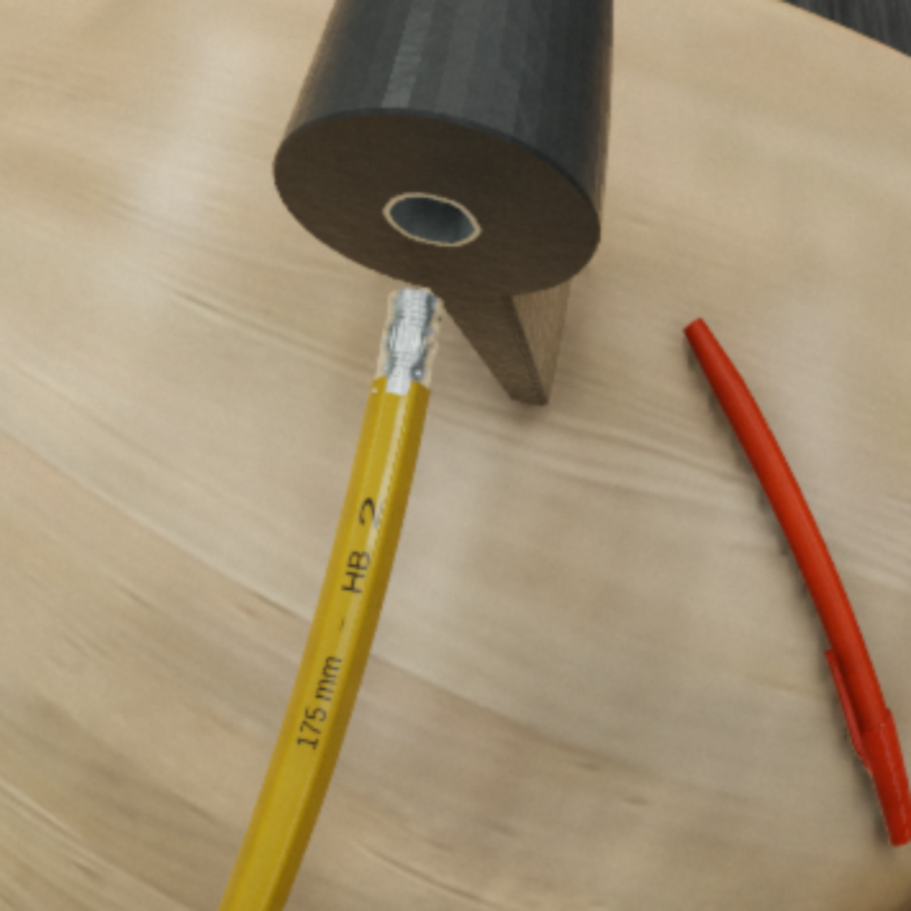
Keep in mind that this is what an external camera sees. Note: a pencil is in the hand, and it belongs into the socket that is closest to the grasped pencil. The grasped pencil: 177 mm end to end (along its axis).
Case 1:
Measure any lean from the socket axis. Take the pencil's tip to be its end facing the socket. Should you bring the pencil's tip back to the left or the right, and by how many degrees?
The right, 5°

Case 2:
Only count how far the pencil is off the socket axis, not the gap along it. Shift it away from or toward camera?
Toward

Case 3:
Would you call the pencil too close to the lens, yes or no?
No
